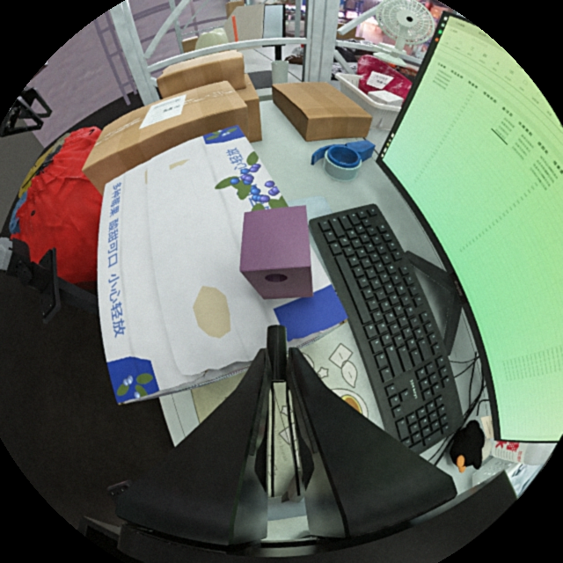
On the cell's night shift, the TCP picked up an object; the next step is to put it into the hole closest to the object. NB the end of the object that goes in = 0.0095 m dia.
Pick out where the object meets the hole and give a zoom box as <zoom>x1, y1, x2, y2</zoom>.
<zoom>210, 240, 380, 410</zoom>
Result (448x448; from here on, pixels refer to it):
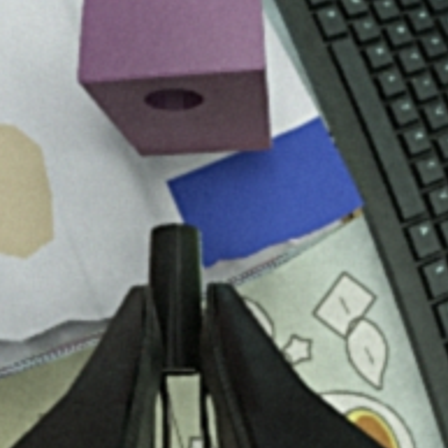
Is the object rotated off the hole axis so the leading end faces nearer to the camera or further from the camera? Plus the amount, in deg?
further, 12°
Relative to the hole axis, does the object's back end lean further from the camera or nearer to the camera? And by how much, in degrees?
nearer, 12°
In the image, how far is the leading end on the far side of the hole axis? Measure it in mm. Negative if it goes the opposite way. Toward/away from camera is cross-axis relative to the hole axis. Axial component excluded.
4.2
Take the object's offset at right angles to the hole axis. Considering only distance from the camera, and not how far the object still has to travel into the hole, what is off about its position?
It is too far from the camera
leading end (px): (174, 232)
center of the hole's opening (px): (173, 100)
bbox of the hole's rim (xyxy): [143, 88, 204, 110]
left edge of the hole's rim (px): (143, 100)
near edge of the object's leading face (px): (174, 222)
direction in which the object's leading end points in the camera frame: [-0.01, -0.84, 0.54]
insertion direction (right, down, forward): [-0.01, -0.94, 0.35]
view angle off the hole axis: 69°
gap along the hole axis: 23.6 mm
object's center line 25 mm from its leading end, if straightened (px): (176, 371)
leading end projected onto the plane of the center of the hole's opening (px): (174, 108)
